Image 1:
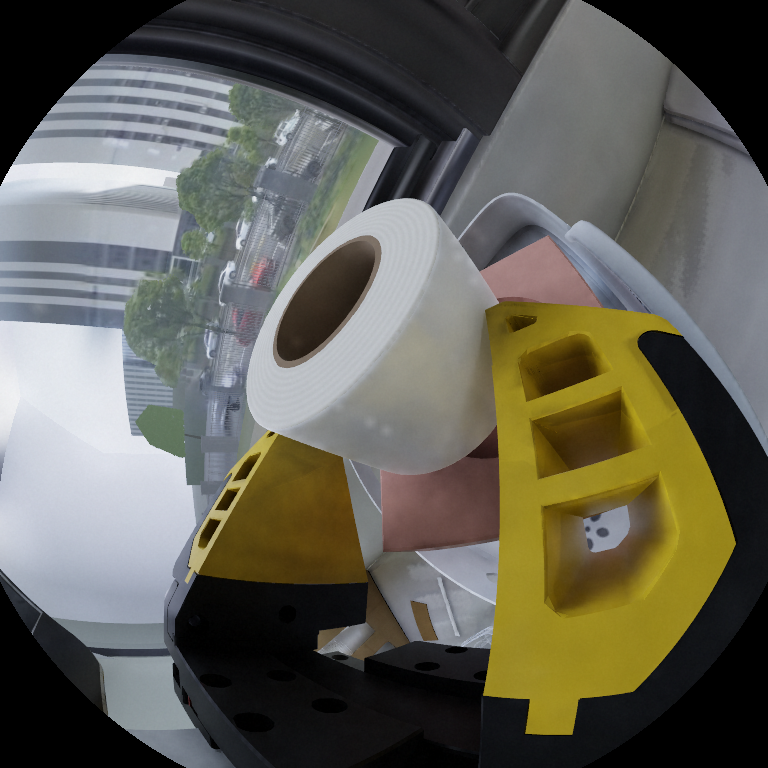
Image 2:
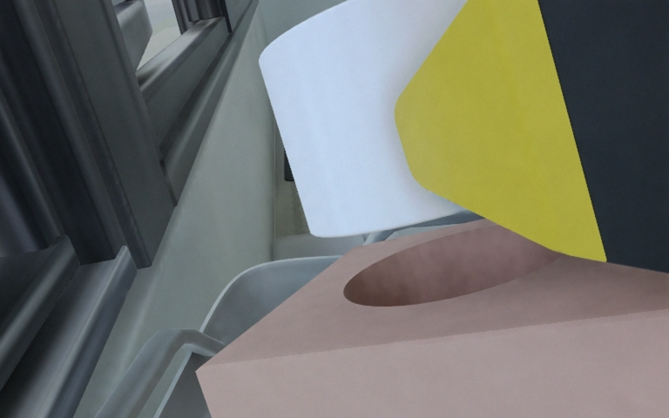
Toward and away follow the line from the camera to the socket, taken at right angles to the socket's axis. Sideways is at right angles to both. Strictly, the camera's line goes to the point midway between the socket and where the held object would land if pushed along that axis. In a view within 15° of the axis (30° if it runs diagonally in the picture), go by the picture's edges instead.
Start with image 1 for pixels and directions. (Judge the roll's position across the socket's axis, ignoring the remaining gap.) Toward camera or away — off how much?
3.0 mm away from the camera.

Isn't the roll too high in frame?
No

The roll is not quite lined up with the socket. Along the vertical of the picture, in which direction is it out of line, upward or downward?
Downward

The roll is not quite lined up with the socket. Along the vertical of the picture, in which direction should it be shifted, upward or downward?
Upward
